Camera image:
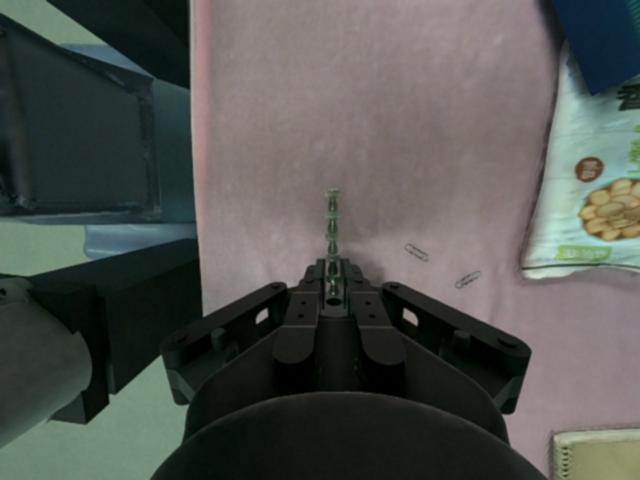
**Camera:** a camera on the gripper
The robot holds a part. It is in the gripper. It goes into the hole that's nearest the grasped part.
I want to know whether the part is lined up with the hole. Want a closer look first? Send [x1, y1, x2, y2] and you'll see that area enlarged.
[290, 220, 390, 320]
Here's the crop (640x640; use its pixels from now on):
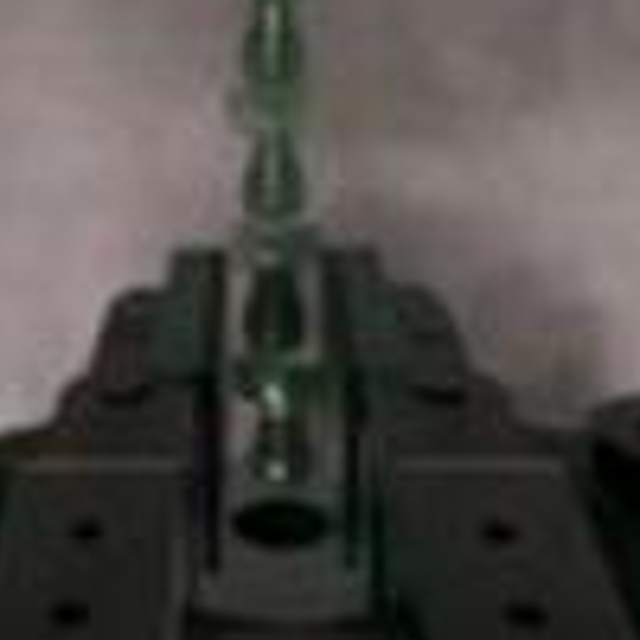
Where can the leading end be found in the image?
(282, 484)
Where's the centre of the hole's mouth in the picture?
(282, 523)
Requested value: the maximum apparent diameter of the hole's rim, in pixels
107 px
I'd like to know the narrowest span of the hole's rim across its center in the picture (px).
50 px
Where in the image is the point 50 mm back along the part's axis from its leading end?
(277, 73)
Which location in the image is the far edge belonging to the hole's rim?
(282, 498)
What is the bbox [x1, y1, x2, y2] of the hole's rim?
[229, 498, 336, 549]
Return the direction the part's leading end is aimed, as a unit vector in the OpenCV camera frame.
[0.02, 1.00, 0.06]
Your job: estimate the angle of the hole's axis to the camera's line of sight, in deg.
63°
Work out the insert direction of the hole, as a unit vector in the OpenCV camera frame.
[0.02, 0.98, 0.18]
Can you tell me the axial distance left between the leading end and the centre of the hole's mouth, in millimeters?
7 mm
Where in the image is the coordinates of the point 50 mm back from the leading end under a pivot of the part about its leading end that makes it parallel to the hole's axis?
(279, 77)
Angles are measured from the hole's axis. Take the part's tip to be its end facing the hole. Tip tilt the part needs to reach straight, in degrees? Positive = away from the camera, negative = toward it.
+7°
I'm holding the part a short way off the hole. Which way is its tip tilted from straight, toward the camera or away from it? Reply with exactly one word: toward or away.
toward
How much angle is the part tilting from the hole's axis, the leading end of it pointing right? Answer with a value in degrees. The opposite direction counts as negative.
0
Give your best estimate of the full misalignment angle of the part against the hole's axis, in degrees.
7°
